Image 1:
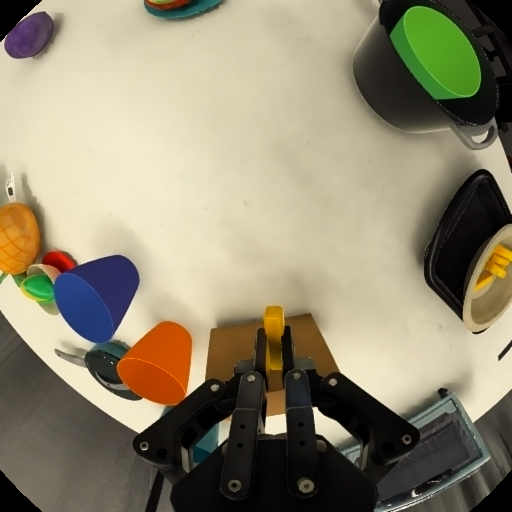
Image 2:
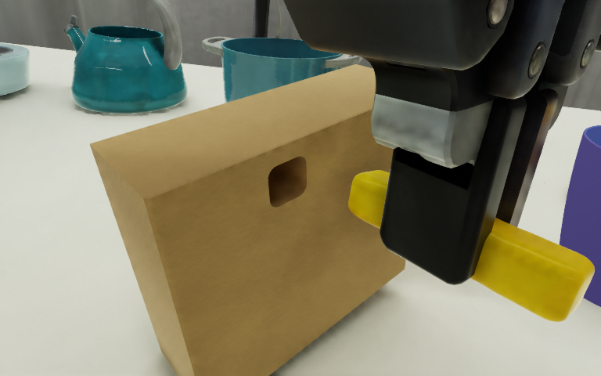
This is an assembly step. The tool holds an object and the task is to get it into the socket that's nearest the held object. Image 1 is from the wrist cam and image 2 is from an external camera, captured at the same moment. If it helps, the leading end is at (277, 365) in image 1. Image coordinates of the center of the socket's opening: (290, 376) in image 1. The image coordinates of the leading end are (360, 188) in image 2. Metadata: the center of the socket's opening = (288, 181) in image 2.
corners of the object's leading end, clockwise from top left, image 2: (350, 171), (377, 167), (369, 203), (343, 210)
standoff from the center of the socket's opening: 20.0 mm
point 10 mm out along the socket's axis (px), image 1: (289, 368)
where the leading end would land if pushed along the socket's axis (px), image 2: (310, 162)
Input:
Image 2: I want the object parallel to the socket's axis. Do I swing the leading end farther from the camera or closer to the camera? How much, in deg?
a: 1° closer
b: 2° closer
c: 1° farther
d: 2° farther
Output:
b
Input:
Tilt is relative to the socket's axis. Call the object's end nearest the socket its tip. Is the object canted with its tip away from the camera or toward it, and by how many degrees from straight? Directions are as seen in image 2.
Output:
Tip away from the camera, 2°
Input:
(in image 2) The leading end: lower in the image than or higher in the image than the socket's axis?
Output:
higher
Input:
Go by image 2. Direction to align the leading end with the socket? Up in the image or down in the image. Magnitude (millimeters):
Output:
8.2 mm down
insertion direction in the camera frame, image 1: [0.13, 0.93, 0.35]
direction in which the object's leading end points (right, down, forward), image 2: [-0.64, -0.36, 0.68]
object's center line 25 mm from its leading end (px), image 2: (442, 228)
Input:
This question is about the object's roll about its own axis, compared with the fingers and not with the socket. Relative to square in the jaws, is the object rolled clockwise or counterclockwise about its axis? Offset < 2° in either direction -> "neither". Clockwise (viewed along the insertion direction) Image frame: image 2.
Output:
clockwise
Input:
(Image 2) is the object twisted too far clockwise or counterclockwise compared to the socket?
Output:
clockwise
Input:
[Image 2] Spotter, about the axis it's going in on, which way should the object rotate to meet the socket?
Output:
Counterclockwise
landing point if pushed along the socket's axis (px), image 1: (279, 381)
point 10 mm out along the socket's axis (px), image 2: (311, 195)
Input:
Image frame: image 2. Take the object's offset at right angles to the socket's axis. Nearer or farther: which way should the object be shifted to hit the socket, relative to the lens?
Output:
Nearer
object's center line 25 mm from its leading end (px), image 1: (275, 342)
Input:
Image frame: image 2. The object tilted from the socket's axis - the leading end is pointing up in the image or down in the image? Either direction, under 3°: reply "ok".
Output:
ok
